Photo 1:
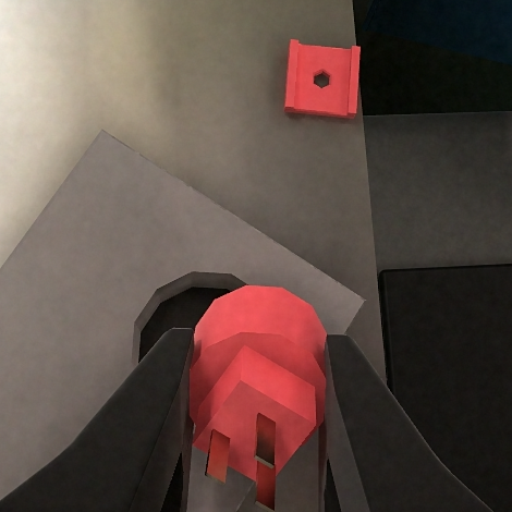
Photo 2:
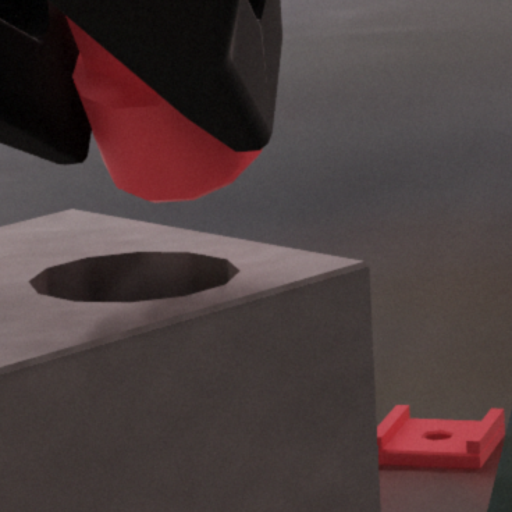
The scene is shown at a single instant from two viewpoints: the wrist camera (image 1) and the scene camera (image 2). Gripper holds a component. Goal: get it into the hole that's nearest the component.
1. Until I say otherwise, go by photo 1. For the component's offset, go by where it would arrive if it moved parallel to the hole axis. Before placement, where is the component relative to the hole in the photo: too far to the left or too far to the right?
It's too far to the right.
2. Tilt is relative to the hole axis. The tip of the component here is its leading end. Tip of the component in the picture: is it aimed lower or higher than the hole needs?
higher
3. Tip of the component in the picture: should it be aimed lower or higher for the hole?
lower
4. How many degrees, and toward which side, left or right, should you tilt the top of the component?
5 degrees, right
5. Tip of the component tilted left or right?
Right
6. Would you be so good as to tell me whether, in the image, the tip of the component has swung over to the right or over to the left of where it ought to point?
It has swung 5° over to the right.
